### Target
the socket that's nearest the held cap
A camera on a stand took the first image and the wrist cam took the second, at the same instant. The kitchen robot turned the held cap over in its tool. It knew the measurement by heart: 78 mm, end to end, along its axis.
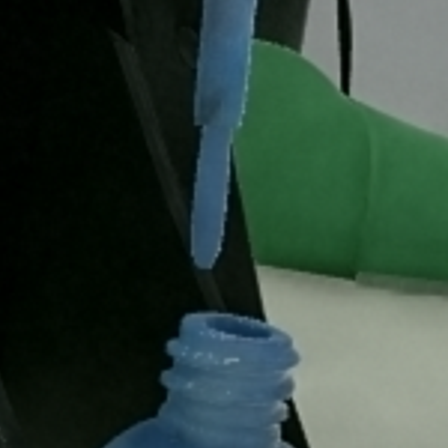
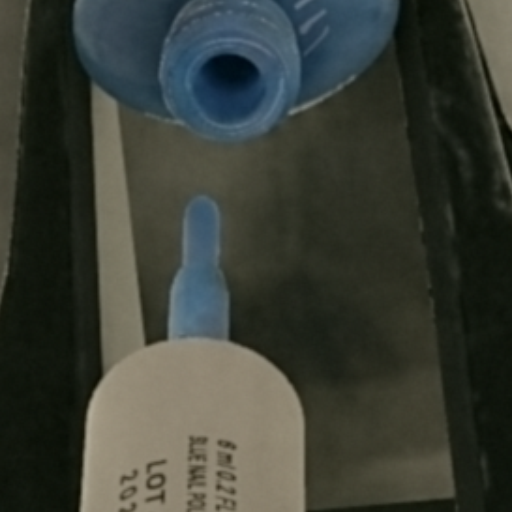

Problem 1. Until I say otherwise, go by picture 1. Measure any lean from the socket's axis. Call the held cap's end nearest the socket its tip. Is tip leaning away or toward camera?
toward

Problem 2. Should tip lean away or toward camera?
away

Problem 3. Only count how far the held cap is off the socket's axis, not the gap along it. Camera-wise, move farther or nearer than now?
Nearer

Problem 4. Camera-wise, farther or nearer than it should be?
Farther

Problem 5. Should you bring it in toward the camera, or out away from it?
In toward the camera

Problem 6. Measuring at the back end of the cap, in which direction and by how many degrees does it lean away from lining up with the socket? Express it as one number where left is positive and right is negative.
+4.2°

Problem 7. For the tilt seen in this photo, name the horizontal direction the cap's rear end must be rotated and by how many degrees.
Right, 4.2°

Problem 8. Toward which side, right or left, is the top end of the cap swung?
left

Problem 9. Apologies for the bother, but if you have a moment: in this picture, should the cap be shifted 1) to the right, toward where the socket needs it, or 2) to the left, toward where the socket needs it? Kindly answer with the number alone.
1

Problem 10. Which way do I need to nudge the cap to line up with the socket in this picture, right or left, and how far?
Right, 4 mm

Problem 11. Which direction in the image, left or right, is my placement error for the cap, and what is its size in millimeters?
Left, 4 mm
